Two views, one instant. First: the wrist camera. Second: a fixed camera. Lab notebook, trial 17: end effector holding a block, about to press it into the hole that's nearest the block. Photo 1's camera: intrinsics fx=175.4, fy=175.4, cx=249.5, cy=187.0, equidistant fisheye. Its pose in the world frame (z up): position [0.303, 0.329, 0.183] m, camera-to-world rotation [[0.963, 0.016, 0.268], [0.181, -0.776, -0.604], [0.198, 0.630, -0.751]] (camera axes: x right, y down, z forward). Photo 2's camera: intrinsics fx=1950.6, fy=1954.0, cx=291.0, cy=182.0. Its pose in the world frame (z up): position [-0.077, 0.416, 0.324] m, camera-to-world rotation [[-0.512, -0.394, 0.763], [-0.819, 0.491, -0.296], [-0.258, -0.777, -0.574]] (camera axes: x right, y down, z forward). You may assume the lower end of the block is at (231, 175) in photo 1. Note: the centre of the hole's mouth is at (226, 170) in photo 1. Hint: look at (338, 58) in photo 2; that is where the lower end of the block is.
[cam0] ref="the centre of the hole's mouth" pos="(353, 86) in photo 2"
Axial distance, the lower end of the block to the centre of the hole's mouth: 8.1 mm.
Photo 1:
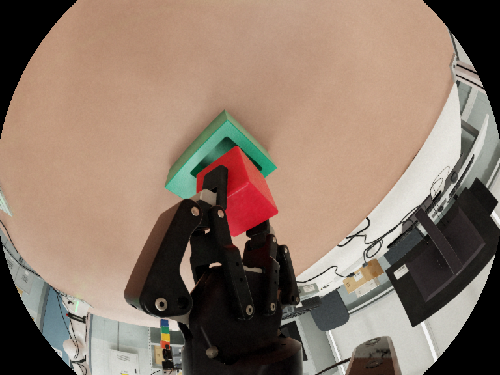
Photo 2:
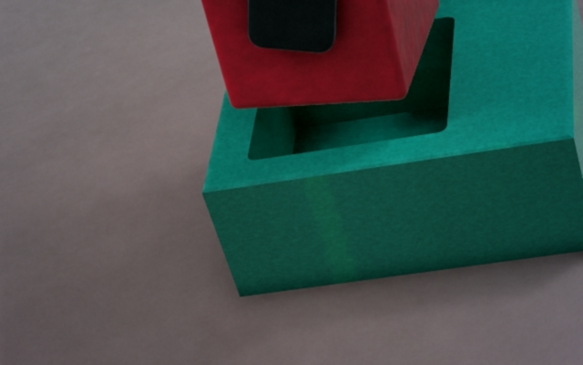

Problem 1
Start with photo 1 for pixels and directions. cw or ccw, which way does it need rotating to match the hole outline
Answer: ccw
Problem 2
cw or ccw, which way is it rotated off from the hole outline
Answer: cw
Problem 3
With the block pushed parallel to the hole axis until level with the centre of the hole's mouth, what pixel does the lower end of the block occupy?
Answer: (230, 170)
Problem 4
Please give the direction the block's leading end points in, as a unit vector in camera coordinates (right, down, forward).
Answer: [-0.21, -0.68, 0.70]
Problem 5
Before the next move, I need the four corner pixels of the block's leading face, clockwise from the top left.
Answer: (195, 174), (236, 144), (264, 176), (227, 199)
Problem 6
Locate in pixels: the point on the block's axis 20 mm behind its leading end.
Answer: (234, 189)
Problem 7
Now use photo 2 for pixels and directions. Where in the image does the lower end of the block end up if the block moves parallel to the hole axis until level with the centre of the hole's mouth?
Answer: (345, 82)
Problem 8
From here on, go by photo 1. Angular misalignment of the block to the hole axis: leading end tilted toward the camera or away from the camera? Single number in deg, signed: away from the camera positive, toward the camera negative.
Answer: -4
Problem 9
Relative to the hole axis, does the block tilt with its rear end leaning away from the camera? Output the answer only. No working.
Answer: yes
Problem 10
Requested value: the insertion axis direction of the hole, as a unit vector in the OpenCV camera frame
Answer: [-0.20, -0.63, 0.75]
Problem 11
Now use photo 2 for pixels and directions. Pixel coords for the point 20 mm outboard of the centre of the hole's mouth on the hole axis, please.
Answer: (335, 25)
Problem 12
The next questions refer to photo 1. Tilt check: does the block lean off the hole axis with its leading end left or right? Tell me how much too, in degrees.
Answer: 1° left
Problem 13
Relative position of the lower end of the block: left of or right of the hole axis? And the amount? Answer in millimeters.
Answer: 3.4 mm right
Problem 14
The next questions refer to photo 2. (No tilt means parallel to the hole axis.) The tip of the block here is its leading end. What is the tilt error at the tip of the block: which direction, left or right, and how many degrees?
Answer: Left, 3°
